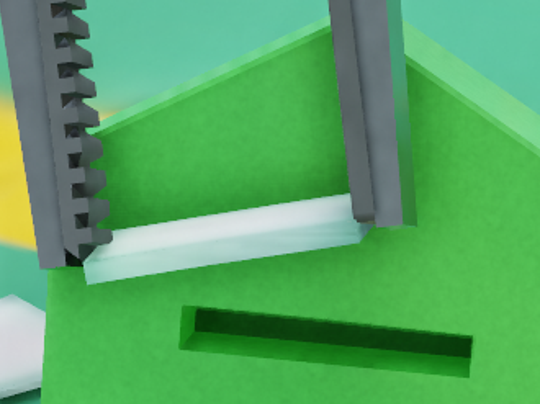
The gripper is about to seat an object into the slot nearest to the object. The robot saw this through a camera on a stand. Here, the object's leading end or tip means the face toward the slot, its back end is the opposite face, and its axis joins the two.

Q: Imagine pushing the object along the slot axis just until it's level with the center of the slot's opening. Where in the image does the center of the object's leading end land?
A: (262, 203)
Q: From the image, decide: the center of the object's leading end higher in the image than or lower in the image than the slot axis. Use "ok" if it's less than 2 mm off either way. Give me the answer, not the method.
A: Higher
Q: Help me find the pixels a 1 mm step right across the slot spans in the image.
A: 7.1
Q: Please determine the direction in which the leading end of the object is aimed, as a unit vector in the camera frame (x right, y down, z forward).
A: [0.08, -0.22, 0.97]
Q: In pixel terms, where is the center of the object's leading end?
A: (248, 219)
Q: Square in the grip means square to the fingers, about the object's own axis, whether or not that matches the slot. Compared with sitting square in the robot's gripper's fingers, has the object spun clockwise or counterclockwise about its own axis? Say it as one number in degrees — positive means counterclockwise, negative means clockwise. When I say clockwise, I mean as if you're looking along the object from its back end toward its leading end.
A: 2
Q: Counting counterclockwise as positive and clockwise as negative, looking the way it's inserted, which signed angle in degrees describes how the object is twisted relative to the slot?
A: 14°
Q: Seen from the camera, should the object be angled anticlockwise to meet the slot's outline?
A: No
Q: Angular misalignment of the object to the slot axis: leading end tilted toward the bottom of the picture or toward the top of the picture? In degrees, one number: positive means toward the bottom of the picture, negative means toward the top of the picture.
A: -1
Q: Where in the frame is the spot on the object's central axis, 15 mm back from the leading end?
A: (231, 242)
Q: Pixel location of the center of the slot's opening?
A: (325, 341)
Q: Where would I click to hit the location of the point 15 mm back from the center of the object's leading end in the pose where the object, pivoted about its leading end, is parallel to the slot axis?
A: (230, 240)
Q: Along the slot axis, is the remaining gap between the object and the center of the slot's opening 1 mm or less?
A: No
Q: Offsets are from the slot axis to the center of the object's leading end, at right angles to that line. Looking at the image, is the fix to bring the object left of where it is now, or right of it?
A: The fix is to bring it right.
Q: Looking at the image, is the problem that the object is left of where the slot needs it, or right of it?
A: It's left of it.
